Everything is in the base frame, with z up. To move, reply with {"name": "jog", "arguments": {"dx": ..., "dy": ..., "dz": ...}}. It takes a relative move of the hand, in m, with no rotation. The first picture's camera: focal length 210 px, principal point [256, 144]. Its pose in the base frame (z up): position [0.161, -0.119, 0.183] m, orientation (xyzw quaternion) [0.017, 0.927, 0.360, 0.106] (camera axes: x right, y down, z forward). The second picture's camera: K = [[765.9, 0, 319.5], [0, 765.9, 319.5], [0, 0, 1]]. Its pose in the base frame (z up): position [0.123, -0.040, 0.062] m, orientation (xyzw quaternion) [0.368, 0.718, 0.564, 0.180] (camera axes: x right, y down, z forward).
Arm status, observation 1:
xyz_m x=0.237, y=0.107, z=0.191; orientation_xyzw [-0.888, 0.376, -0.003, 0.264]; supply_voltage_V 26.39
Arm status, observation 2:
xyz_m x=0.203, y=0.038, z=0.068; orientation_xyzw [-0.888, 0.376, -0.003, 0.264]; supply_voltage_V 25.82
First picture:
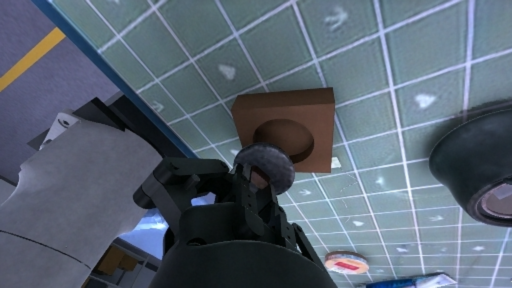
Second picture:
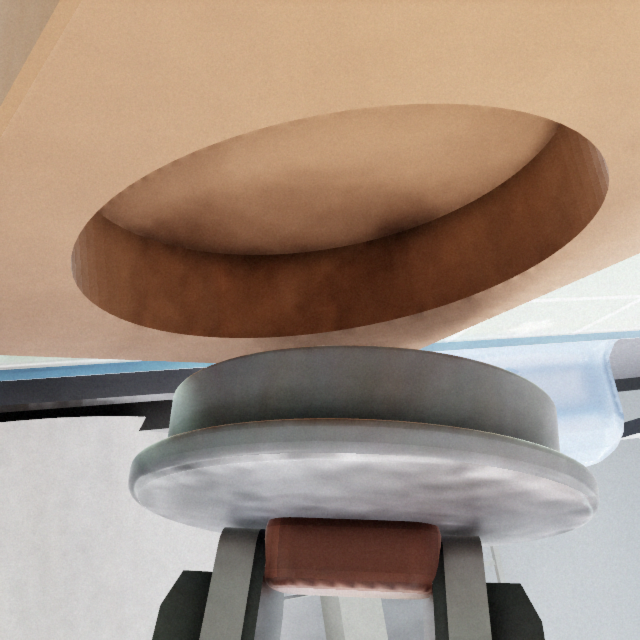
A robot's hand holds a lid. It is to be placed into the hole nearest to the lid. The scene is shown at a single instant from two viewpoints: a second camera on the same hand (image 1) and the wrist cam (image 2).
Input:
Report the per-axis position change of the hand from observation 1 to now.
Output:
x=-0.034, y=-0.069, z=-0.123
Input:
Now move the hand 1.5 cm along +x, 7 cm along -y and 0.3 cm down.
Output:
{"name": "jog", "arguments": {"dx": 0.015, "dy": -0.070, "dz": -0.003}}
